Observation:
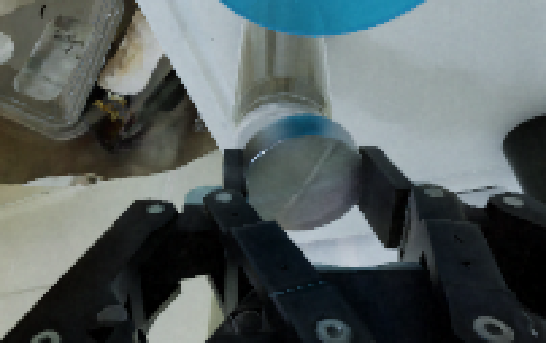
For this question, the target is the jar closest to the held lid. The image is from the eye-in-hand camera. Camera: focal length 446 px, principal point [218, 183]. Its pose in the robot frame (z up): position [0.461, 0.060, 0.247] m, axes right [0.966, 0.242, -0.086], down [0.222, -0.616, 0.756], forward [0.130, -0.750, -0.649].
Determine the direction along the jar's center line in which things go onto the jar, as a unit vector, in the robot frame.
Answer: [0.00, 0.00, -1.00]

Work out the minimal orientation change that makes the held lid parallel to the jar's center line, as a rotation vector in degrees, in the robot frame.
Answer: [11, -3, 0]

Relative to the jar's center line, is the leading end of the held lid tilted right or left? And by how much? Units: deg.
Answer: Left, 7°

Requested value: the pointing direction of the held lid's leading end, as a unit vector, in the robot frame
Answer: [-0.06, -0.19, -0.98]

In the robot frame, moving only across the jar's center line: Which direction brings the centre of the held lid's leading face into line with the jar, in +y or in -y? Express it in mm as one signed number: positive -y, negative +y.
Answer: 5

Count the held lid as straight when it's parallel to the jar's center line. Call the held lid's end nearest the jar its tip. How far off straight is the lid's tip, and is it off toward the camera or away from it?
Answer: 9°, away from the camera

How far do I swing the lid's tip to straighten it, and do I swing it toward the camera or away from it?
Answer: 9°, toward the camera

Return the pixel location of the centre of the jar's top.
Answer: [282, 148]

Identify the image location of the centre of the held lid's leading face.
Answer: [297, 164]

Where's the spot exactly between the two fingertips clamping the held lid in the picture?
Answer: [297, 169]

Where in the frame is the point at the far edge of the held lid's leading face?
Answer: [298, 207]

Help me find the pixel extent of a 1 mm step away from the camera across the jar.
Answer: 1.8

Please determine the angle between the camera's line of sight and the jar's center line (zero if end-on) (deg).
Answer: 45°

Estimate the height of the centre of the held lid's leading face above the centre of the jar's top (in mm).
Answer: 12 mm

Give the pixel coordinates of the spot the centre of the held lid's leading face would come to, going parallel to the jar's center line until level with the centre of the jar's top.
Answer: [296, 142]

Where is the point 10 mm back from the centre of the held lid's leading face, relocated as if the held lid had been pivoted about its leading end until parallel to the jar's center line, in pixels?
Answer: [298, 184]
